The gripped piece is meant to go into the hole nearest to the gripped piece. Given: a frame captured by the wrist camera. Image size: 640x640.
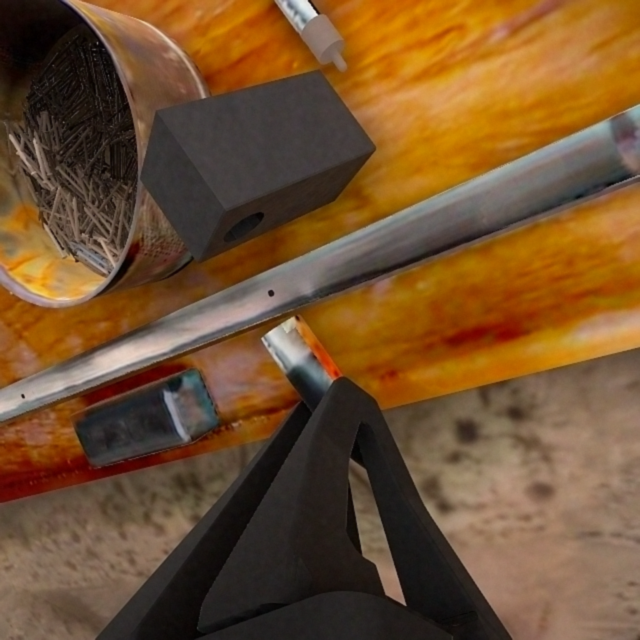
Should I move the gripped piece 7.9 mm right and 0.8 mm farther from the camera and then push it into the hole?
Yes. It's already straight, so go ahead.
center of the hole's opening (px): (244, 227)
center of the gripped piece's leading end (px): (279, 326)
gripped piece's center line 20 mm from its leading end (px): (319, 383)
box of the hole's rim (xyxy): [223, 212, 264, 242]
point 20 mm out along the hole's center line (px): (282, 282)
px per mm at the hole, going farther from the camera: 1.0
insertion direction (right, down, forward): [-0.57, -0.82, 0.07]
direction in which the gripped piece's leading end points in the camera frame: [-0.57, -0.82, 0.08]
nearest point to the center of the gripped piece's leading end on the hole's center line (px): (302, 310)
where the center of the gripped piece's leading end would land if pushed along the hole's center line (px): (221, 241)
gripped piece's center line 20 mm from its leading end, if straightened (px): (319, 383)
